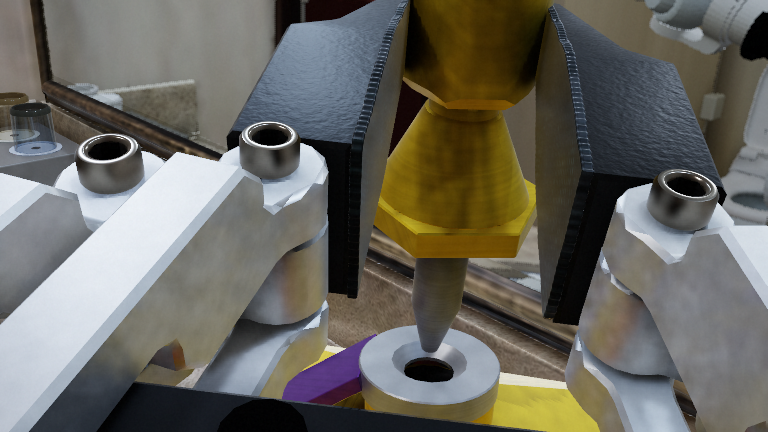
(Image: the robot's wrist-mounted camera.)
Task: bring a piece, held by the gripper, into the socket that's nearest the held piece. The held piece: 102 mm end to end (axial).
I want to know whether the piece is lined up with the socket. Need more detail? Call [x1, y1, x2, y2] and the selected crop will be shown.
[300, 182, 550, 432]
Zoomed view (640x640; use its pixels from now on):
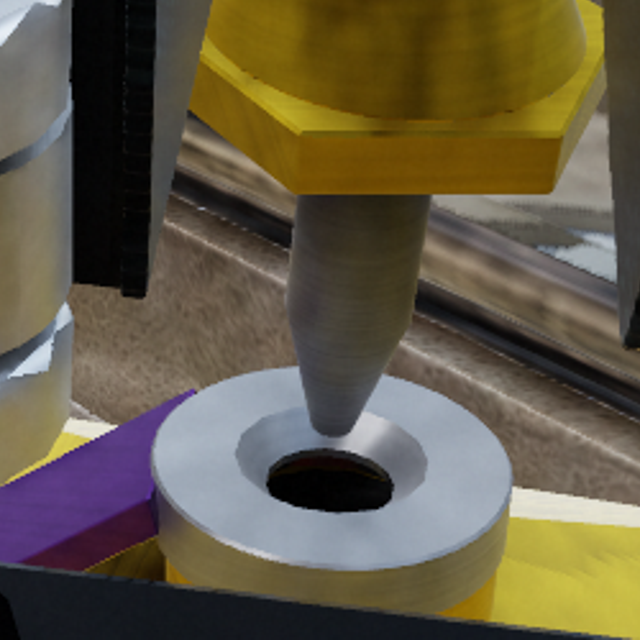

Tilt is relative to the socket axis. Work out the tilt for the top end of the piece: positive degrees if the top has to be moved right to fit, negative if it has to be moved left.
-3°

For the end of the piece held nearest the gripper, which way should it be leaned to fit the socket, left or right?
left

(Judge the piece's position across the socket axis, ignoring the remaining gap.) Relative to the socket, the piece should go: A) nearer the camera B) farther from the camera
B

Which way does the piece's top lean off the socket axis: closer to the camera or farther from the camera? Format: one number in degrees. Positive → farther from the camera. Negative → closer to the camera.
-10
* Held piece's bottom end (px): x=332, y=422
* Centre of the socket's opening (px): x=331, y=457
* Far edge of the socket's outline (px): x=334, y=410
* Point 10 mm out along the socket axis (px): x=338, y=351
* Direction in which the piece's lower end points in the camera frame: [-0.07, 0.85, 0.52]
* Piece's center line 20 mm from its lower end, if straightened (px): x=347, y=199
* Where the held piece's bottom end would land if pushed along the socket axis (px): x=328, y=468
